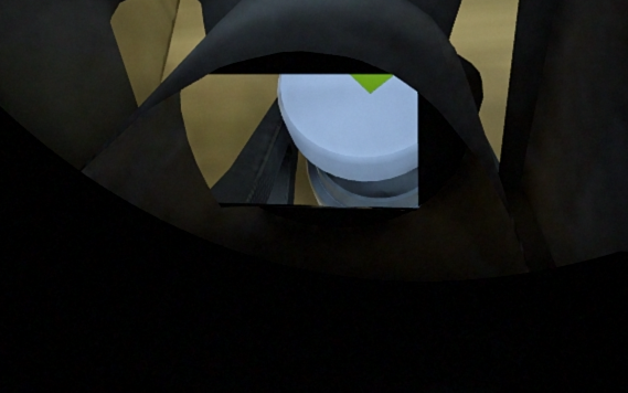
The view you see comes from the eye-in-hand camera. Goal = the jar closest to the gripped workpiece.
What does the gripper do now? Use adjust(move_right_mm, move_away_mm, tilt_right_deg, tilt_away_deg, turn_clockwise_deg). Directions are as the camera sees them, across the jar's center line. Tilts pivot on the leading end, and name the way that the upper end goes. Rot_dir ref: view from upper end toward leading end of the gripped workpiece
adjust(2.7, -4.7, 0, 2, 0)

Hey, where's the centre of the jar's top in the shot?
(377, 135)

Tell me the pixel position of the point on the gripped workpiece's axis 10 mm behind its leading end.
(365, 85)

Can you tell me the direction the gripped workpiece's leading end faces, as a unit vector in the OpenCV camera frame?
[0.12, 0.48, 0.87]

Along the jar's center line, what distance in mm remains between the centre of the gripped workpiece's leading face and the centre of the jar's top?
11 mm

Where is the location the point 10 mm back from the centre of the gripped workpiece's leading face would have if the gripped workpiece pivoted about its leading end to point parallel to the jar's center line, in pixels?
(365, 84)

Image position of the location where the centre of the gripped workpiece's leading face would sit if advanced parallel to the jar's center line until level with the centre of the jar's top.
(367, 122)
